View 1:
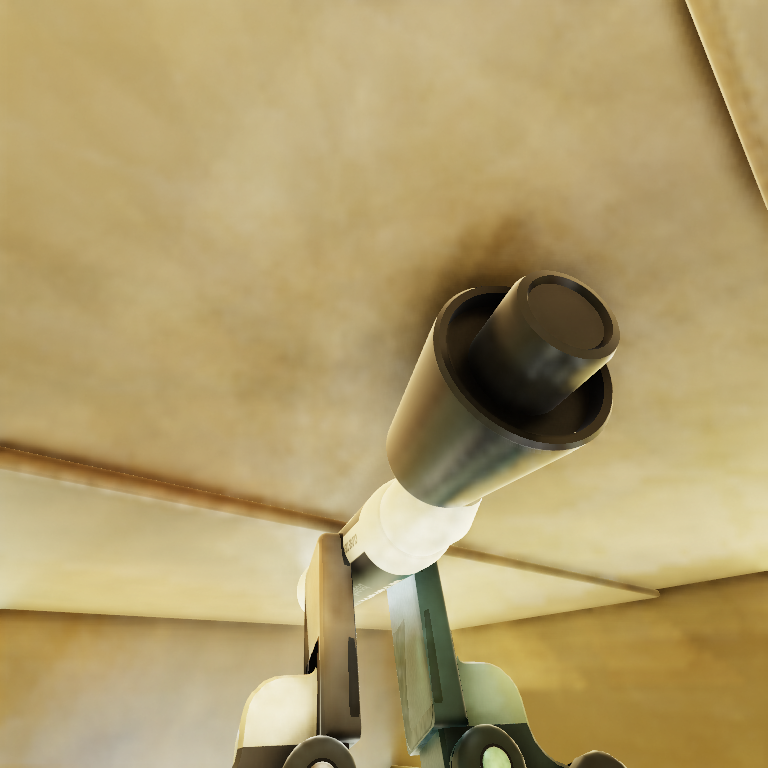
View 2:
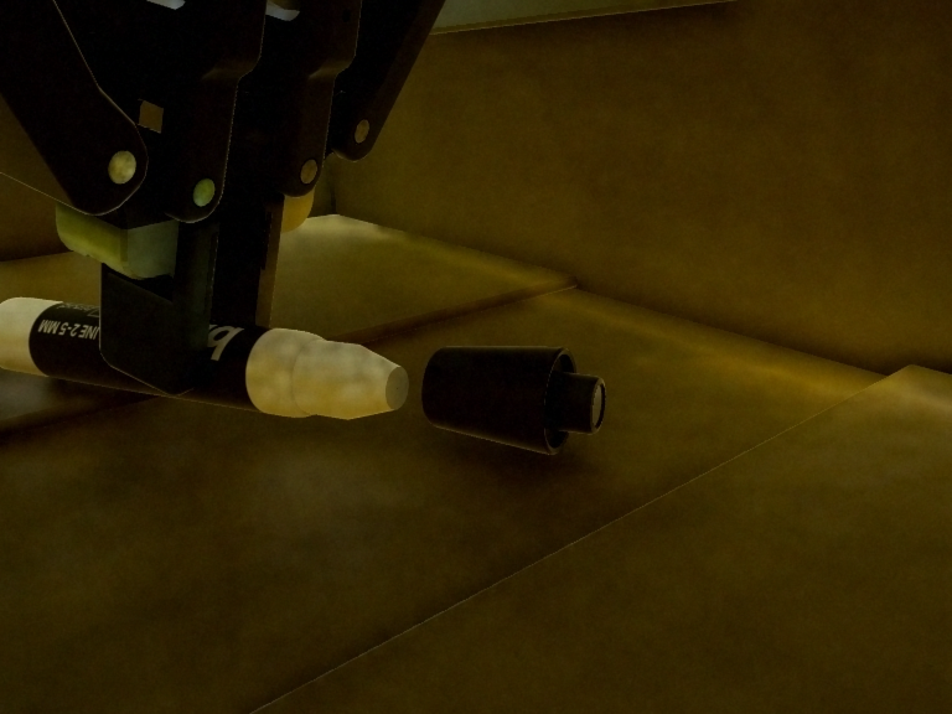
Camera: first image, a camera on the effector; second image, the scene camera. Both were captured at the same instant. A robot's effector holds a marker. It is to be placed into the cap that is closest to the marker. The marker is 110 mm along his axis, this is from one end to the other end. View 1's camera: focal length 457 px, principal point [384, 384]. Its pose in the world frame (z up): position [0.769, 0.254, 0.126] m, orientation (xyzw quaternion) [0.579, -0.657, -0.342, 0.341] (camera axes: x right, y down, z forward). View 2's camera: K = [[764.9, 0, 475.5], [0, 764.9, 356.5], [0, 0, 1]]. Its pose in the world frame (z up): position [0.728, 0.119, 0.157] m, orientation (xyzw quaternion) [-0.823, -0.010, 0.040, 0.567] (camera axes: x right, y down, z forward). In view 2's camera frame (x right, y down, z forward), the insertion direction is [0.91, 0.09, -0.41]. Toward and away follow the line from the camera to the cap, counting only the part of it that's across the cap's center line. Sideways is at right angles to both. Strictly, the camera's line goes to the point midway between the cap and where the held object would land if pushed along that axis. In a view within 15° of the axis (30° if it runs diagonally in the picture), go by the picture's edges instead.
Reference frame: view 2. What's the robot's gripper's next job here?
Shift the marker 1 mm up in the image and 6 mm farther from the camera. Then push it straight in.
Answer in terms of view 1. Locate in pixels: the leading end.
[460, 480]
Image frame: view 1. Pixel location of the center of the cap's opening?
[438, 453]
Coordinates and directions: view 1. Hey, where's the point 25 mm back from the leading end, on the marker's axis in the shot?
[405, 524]
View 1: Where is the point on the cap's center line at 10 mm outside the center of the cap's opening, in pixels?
[415, 479]
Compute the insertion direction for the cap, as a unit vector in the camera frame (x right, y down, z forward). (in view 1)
[0.27, -0.52, -0.81]
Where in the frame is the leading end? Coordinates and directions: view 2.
[397, 388]
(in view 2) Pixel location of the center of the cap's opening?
[441, 386]
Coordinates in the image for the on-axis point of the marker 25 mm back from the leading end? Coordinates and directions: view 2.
[290, 373]
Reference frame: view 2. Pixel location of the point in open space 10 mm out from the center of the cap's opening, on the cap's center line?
[395, 380]
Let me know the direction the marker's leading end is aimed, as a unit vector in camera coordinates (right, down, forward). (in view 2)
[0.89, 0.10, -0.43]
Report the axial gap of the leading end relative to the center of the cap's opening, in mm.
6
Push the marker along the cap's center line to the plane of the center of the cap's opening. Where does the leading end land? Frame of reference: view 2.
[426, 392]
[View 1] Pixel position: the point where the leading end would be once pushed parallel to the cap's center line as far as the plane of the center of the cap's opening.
[478, 464]
